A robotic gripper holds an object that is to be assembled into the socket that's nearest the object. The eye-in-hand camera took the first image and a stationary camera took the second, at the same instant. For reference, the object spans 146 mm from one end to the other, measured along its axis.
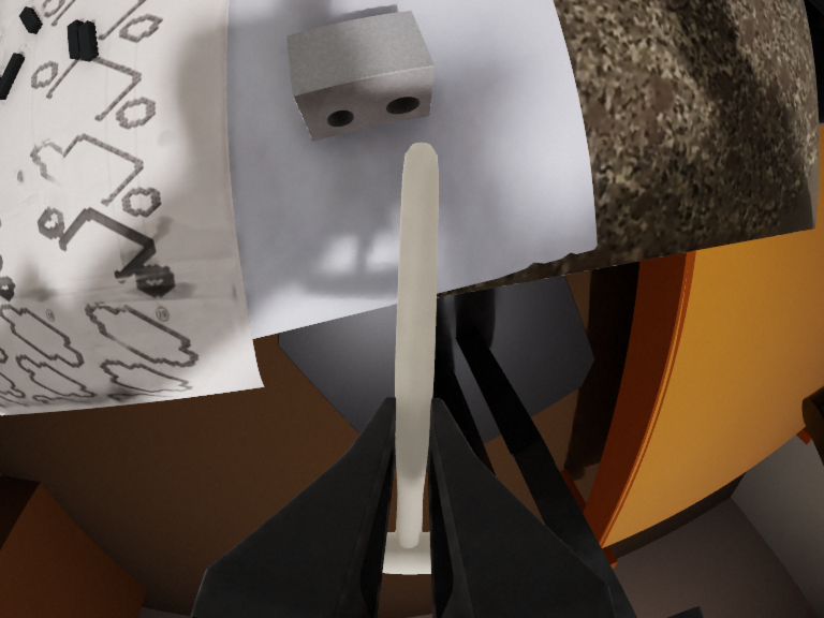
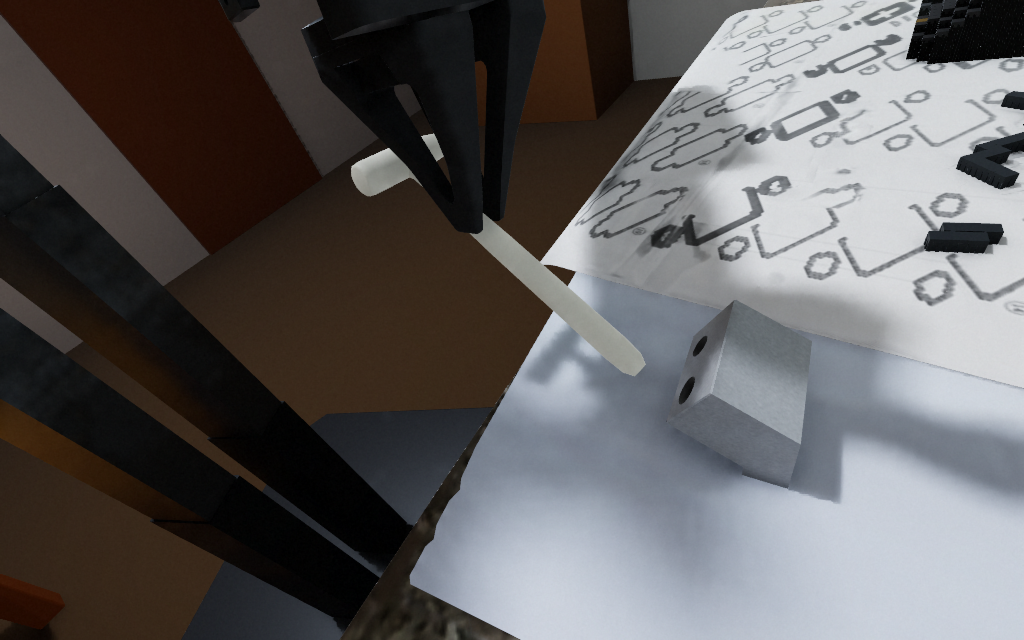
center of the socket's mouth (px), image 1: (403,105)
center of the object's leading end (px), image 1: (421,146)
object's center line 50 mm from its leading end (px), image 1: (417,285)
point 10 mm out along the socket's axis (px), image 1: (409,126)
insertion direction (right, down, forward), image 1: [-0.23, -0.97, 0.12]
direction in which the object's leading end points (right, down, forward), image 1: [0.03, -0.99, 0.13]
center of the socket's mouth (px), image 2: (686,390)
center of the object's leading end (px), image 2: (640,370)
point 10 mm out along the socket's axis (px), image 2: (663,377)
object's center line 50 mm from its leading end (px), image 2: (546,286)
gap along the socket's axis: 19.1 mm
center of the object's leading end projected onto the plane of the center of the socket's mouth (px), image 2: (684,395)
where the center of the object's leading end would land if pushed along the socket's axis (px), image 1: (408,105)
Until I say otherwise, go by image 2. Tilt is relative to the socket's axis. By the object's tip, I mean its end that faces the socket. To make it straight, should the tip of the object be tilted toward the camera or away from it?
The tip should be tilted 9° away from the camera.
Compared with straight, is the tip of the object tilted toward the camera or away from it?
The tip is tilted 9° toward the camera.
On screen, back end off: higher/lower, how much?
Higher, 12°
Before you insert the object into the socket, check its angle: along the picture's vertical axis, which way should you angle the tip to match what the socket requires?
Up
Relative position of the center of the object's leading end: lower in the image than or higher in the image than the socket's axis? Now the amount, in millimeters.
lower, 2.1 mm
